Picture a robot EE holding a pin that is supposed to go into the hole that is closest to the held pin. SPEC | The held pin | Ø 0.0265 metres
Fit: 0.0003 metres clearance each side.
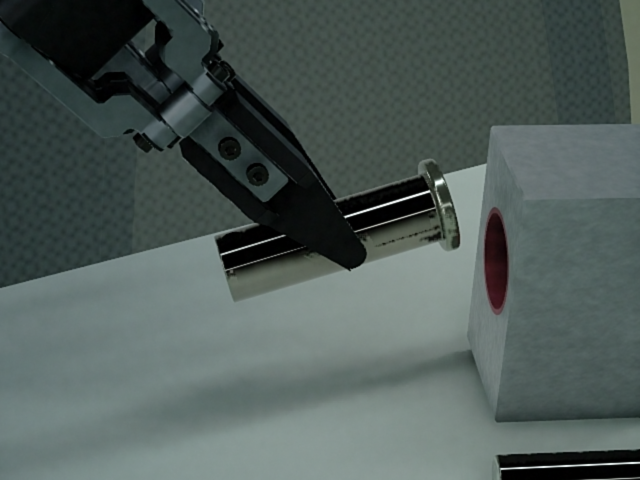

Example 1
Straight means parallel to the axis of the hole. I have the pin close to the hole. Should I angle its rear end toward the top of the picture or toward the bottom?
Top

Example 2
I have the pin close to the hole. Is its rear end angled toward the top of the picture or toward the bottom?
Bottom

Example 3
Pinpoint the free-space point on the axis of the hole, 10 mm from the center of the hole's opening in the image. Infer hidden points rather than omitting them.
x=460, y=261

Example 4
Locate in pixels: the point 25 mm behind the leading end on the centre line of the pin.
x=360, y=228

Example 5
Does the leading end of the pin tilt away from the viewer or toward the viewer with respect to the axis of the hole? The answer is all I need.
toward

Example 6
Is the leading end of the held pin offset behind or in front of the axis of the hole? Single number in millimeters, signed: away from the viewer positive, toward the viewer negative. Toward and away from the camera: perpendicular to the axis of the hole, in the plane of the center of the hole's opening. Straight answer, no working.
2

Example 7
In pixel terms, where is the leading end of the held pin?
x=445, y=203

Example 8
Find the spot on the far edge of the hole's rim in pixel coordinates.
x=484, y=260

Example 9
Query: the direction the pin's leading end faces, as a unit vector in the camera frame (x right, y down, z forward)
[0.96, -0.29, 0.06]

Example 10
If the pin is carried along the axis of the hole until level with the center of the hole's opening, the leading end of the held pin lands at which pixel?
x=493, y=202

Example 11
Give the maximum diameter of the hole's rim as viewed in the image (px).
97 px

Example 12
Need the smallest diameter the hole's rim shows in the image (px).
23 px

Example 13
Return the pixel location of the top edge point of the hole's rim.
x=494, y=212

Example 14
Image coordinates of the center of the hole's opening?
x=495, y=261

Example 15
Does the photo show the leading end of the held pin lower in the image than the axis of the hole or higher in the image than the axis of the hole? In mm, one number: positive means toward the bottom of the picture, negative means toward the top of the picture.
-17

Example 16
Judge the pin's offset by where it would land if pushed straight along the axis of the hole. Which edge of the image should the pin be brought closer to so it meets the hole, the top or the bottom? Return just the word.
bottom

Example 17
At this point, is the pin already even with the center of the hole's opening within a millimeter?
no

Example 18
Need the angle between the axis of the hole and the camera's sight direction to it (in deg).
77 degrees

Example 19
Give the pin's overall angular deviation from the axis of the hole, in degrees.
16 degrees
